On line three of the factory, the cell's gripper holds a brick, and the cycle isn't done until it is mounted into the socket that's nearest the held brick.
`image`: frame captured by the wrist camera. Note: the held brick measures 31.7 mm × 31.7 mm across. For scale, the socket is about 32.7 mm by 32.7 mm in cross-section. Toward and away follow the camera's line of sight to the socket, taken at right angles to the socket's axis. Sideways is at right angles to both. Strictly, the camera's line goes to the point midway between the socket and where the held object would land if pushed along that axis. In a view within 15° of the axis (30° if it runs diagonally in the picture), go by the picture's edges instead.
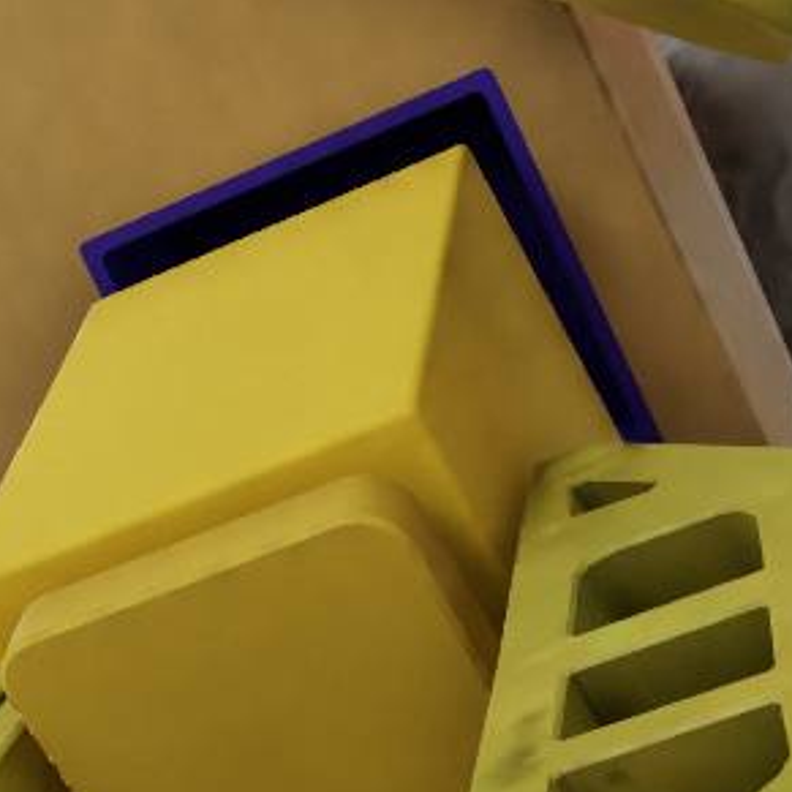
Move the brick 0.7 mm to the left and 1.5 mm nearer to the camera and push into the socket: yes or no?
No. Tilt the brick's back end 6 deg to the left and 7 deg nearer to the camera, pivoting on its leading end. Then make that move, and slide it straight in.
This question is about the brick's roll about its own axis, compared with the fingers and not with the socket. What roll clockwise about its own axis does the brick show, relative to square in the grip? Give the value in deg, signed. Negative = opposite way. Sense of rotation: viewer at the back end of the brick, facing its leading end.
-1
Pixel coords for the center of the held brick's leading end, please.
(371, 398)
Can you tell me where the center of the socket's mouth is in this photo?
(377, 363)
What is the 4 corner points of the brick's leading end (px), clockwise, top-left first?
(89, 303), (466, 140), (650, 491), (287, 626)
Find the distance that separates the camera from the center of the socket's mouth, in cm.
16.8 cm
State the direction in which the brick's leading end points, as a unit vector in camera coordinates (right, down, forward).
[0.10, -0.43, 0.90]
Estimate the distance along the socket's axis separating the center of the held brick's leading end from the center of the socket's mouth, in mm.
3.0 mm
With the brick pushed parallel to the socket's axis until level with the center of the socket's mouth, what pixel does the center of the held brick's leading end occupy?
(378, 384)
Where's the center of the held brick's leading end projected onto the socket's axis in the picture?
(371, 376)
